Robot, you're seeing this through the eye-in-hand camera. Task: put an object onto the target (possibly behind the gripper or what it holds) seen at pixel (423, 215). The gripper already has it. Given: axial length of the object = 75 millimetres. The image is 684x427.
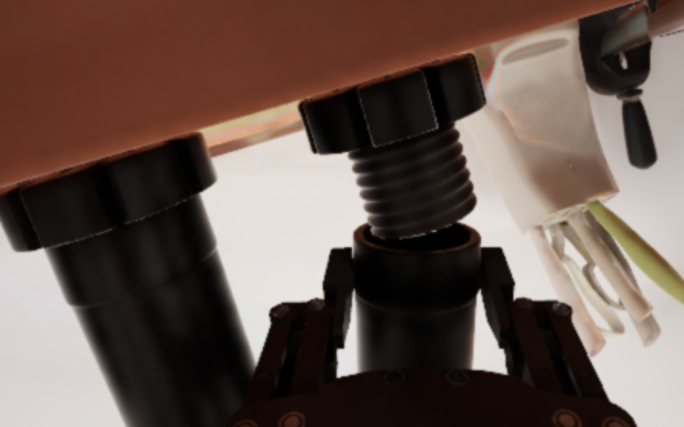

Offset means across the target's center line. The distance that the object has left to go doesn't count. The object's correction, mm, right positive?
3.7 mm

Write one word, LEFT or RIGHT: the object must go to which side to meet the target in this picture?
RIGHT

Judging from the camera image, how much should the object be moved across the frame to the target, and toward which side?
3.7 mm toward the right

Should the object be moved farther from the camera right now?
No

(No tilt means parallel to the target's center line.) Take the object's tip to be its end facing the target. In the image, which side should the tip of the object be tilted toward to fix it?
Left

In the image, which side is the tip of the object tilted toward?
Right
